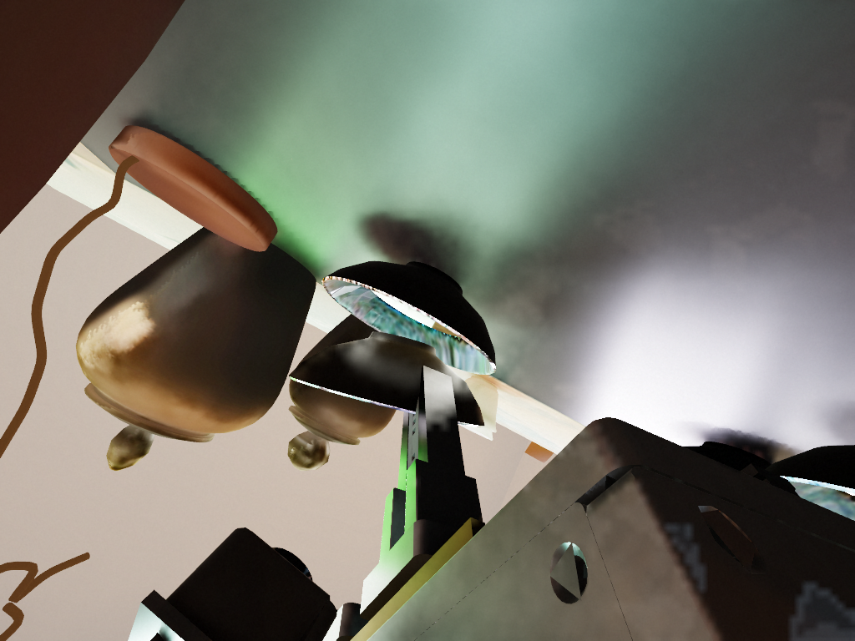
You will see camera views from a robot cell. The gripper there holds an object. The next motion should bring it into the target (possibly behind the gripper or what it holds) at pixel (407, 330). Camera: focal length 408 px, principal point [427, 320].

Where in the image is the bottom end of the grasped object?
[403, 340]

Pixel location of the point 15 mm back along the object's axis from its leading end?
[394, 374]

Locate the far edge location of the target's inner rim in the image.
[400, 342]

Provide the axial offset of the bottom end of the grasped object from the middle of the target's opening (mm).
4.8

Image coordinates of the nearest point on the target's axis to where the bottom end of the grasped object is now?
[402, 339]

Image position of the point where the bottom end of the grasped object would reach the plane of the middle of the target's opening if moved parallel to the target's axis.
[408, 331]

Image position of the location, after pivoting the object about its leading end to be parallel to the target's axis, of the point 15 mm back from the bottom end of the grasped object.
[387, 371]

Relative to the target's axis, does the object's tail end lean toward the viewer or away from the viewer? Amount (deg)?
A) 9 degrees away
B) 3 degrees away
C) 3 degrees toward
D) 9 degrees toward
B

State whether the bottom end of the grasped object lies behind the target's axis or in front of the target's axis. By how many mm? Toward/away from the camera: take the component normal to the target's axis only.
Hard to tell from this view: somewhere between 1.0 mm in front and 9.0 mm behind. I'd look again from closer, or from another side.
